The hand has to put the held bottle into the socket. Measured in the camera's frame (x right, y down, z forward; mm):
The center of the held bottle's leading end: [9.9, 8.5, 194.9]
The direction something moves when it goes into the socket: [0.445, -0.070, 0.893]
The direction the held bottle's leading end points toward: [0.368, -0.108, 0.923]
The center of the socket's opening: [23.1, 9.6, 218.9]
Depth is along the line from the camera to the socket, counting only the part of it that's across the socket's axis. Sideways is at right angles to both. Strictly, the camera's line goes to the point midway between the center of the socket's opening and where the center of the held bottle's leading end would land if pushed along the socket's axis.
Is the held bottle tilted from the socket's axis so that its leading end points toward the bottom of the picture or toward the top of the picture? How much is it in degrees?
3° up

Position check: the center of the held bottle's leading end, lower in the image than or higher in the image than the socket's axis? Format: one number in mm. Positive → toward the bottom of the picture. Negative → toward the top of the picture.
-3.3

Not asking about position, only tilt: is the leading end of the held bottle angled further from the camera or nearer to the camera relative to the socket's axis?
further
